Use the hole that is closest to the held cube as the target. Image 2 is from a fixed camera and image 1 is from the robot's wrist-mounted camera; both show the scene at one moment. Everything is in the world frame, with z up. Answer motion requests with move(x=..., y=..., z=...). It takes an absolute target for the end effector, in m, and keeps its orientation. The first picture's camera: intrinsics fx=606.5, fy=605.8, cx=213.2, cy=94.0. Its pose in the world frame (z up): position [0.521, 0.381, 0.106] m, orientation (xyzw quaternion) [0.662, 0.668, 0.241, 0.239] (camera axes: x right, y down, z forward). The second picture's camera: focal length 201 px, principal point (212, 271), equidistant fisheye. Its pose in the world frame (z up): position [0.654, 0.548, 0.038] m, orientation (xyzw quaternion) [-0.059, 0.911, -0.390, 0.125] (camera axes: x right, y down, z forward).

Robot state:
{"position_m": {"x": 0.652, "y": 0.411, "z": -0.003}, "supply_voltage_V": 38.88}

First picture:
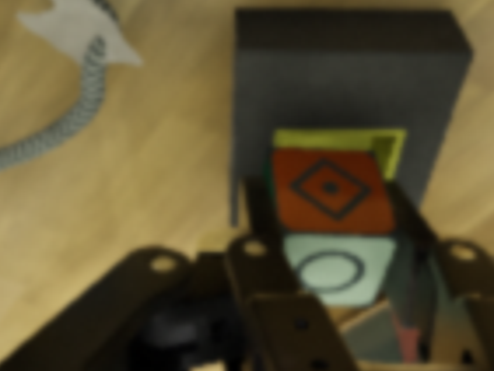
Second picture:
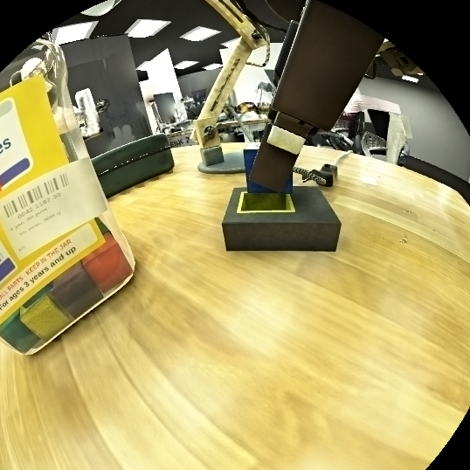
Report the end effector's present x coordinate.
0.652

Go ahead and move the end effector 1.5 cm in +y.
move(x=0.652, y=0.426, z=-0.003)
